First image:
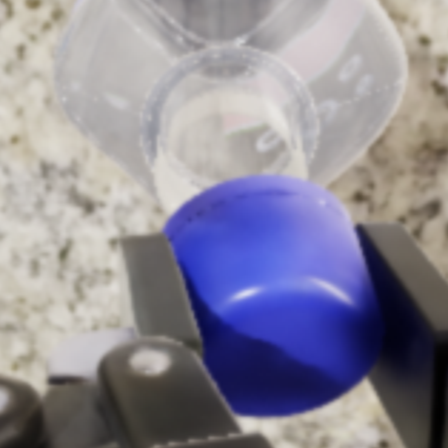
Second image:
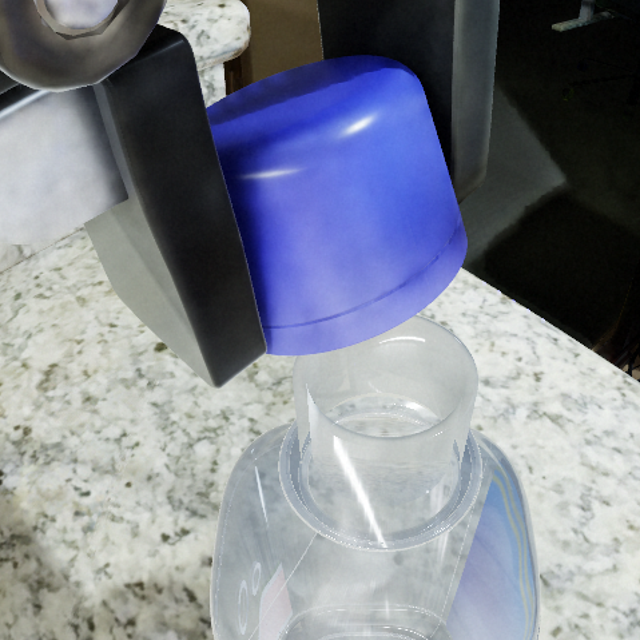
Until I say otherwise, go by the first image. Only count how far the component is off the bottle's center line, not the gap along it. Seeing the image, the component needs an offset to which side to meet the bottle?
The left

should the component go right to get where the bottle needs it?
no

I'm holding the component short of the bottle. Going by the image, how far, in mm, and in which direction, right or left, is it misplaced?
3.0 mm, right

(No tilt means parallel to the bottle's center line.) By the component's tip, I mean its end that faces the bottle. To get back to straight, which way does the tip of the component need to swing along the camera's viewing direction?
Away from the camera

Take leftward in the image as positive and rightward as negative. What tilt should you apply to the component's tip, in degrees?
-7.0°

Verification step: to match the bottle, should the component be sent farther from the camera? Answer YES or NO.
NO

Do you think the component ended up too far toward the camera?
No
